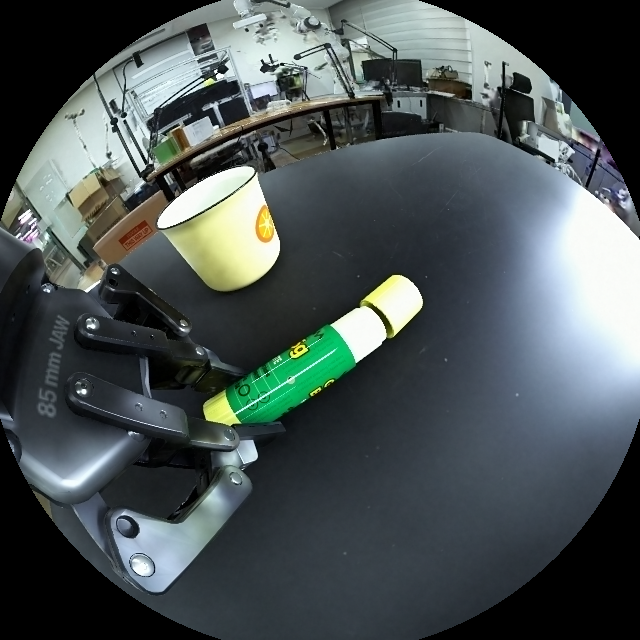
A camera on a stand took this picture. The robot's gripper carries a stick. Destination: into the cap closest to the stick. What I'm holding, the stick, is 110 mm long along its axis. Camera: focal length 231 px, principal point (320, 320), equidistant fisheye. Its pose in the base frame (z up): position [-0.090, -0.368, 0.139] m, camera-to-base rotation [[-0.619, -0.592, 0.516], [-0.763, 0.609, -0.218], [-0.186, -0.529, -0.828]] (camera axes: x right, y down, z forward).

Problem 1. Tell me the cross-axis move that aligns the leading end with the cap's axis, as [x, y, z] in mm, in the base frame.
[1.0, 0.0, -1.6]
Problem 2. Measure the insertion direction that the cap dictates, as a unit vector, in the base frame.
[0.00, -1.00, 0.00]
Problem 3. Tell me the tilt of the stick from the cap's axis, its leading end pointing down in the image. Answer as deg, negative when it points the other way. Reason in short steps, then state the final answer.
Leading end at (373, 323)
50 mm back along its center line: (304, 369)
If it were straight, that would be at (310, 377)
The difference has a component of 9.2 px up in the image
At about 1.76 px/mm, that's 9.2 / 1.76 = 5.2 mm
Its back end leans asin(5.2 / 50) = 6° that way, so its leading end points down in the image
Answer: +6
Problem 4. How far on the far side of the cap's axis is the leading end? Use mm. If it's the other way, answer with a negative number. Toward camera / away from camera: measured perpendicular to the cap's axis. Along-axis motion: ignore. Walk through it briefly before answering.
Leading end at (373, 323), cap at (376, 319)
Gap along the axis ≈ 3.7 mm
Pushed straight in, it lands at (377, 319)
Its miss has a component of 1.2 px toward the camera
Scale that way ≈ 0.63 px/mm
Offset = 1.2 / 0.63 = 1.9 mm
Answer: -1.9
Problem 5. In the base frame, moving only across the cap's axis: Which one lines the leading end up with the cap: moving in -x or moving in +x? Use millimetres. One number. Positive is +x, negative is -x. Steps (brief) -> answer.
Move down in the image ≈ -0.3 mm, along [-0.92, 0.00, -0.38]
Move away from the camera ≈ 1.9 mm, along [0.38, 0.00, -0.92]
x: -0.3 × -0.92 + 1.9 × 0.38 = 1.0 mm
Answer: +1.0
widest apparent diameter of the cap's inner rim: 44 px
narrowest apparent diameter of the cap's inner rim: 17 px
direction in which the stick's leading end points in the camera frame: [0.82, -0.52, 0.22]
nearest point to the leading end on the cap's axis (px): (372, 323)
